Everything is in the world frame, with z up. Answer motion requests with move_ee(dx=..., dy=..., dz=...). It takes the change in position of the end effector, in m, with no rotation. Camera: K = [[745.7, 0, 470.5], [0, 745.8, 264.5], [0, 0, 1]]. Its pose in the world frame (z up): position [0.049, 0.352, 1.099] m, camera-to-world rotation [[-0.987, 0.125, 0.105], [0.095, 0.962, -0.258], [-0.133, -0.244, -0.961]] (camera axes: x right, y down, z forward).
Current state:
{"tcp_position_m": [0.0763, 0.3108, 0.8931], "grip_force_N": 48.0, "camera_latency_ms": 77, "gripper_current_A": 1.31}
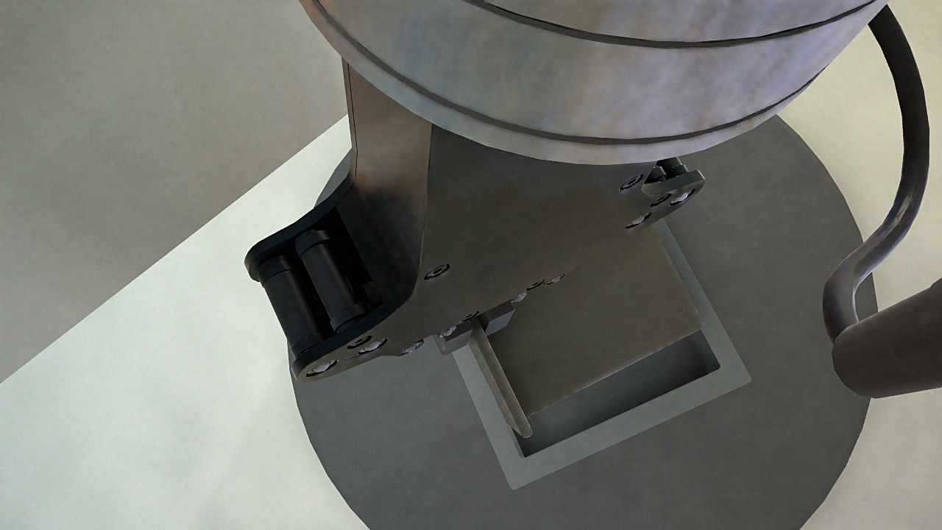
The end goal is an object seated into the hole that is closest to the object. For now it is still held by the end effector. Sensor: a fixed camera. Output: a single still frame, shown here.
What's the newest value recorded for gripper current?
1.31 A
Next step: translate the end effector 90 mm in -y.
move_ee(dx=0.0000, dy=-0.0900, dz=0.0000)
